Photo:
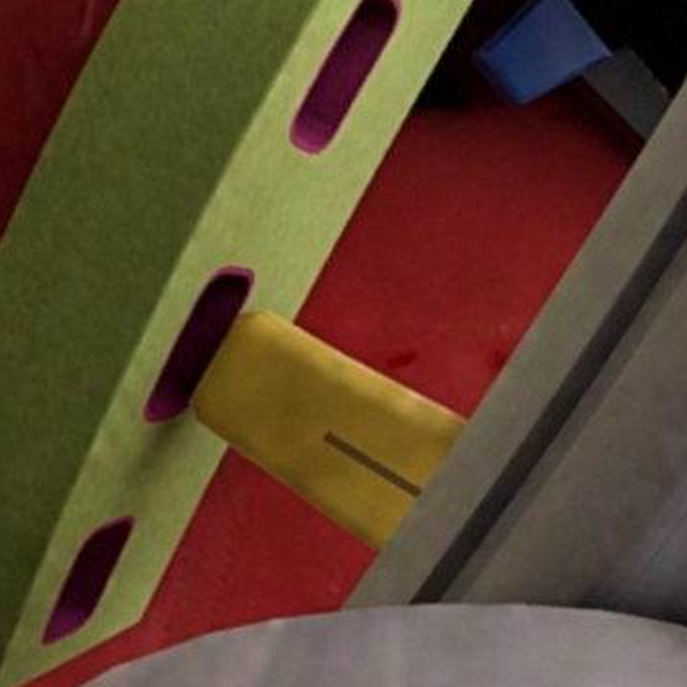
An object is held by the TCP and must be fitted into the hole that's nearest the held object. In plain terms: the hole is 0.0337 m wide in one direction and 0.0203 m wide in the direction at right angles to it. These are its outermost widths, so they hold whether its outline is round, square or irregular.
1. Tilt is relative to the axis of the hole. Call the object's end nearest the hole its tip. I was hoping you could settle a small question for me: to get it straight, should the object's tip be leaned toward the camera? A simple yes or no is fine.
No
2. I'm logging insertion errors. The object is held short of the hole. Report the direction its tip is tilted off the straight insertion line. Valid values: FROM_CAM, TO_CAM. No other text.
TO_CAM
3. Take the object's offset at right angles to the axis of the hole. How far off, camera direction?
2.6 mm too far from the camera.
